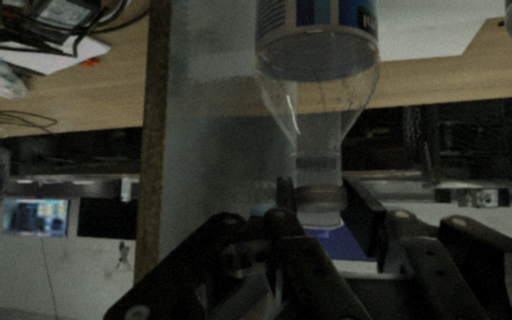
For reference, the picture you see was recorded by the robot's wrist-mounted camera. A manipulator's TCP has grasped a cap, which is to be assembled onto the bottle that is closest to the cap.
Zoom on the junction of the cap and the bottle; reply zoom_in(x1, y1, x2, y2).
zoom_in(260, 130, 360, 230)
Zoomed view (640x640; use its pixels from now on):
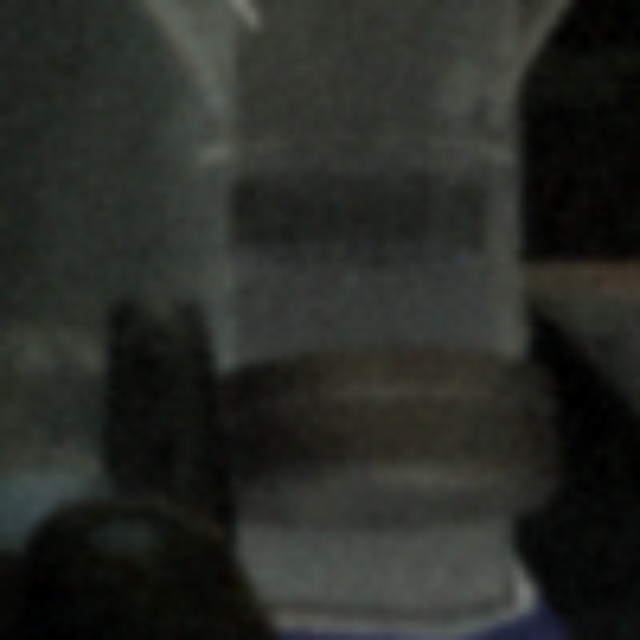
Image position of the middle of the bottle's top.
(353, 257)
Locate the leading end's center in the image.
(374, 384)
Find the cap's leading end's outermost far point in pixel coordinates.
(375, 416)
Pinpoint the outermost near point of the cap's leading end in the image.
(373, 347)
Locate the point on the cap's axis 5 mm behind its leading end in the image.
(378, 449)
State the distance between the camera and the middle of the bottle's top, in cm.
17.9 cm
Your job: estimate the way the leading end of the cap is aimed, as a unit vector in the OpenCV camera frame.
[-0.01, -0.96, 0.29]
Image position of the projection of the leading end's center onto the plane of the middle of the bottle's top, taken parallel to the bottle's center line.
(374, 244)
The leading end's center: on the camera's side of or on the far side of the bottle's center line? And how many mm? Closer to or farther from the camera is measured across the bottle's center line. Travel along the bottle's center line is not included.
Can't tell exactly from this view: somewhere between 20.0 mm to the camera's side and 3.0 mm to the far side. I'd look again from closer, or from another side.
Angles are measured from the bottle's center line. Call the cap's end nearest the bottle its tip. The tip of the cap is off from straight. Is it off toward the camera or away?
away
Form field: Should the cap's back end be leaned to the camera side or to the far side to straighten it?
The back end should be leaned 9.1° to the far side.
